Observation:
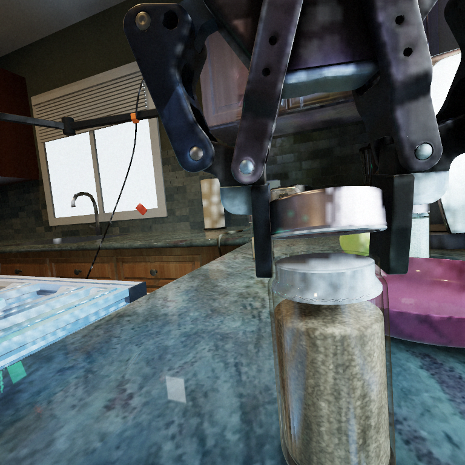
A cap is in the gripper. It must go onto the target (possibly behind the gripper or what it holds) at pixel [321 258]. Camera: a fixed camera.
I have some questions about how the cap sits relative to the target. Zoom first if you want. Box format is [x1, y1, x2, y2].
[240, 150, 430, 340]
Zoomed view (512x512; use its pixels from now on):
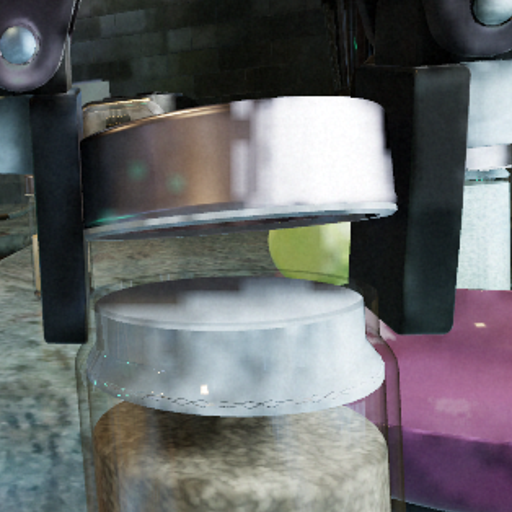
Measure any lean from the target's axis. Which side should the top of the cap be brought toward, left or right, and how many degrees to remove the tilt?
Right, 2°
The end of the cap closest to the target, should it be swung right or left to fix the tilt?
It should be swung left.
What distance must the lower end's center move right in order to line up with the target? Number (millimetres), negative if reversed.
-1.4
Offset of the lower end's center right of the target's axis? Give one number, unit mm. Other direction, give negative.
1.4
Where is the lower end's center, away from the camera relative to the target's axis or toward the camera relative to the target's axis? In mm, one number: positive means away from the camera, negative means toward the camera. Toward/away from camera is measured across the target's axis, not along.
5.2
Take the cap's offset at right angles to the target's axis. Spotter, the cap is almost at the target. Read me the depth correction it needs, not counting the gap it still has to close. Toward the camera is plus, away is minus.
+5.2 mm
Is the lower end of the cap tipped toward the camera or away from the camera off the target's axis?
Toward
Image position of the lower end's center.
(227,228)
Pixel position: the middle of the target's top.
(220,291)
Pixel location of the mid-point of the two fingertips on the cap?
(223,331)
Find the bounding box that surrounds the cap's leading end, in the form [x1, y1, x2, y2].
[80, 211, 397, 241]
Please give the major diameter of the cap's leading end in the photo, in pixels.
319 px
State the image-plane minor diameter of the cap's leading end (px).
13 px
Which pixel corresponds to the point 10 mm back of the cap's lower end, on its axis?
(221,163)
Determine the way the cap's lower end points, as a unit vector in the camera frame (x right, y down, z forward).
[0.07, 0.99, -0.08]
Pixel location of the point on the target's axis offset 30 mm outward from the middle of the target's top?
(209,83)
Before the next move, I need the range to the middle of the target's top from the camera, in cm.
10.9 cm
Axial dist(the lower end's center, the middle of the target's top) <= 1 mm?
No
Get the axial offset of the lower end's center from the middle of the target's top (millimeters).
8.5 mm
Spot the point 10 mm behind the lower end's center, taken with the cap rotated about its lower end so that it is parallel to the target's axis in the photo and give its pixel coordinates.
(224,162)
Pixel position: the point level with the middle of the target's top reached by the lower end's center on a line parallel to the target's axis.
(230,284)
